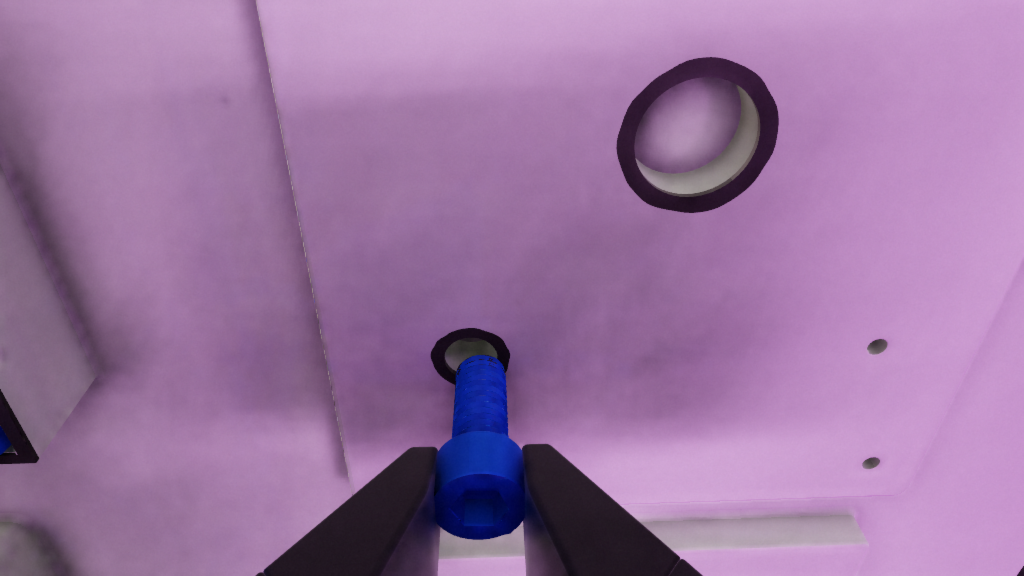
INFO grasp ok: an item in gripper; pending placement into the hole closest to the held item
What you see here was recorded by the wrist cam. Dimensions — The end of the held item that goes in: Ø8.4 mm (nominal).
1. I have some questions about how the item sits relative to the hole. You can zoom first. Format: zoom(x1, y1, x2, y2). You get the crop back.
zoom(300, 280, 560, 540)
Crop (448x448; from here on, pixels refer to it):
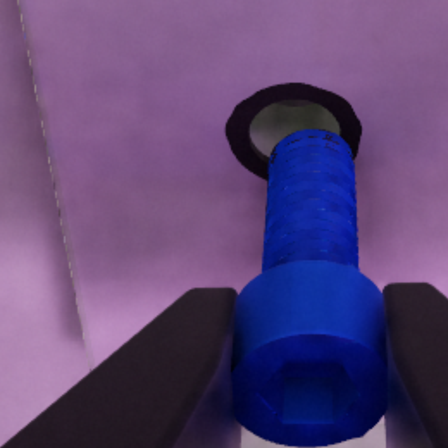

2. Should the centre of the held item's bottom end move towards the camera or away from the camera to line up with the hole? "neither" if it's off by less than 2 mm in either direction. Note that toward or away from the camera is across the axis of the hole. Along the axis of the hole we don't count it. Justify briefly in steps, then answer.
Leading end at (311, 162), hole at (294, 135)
Gap along the axis ≈ 1.1 mm
Pushed straight in, it lands at (311, 155)
Its miss has a component of 20.3 px away from the camera
Scale that way ≈ 7.91 px/mm
Offset = 20.3 / 7.91 = 2.6 mm
Answer: towards

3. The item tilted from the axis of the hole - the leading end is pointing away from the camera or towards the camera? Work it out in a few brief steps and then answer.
If it were straight, the item would be seen about 41° from end-on
It's seen about 38° from end-on
Its tail end leans 41 - 38 = 3° towards the camera, so its leading end points away from the camera
Answer: away

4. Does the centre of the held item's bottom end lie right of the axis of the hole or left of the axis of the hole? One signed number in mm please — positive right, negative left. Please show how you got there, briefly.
Leading end at (311, 162), hole at (294, 135)
Gap along the axis ≈ 1.1 mm
Pushed straight in, it lands at (311, 155)
Its miss has a component of 16.7 px right
Scale that way ≈ 10.35 px/mm
Offset = 16.7 / 10.35 = 1.6 mm
Answer: 1.6
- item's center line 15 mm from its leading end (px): (314, 272)
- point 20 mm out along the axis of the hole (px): (292, 292)
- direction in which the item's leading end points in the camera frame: [-0.06, -0.52, 0.85]
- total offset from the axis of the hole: 3.0 mm
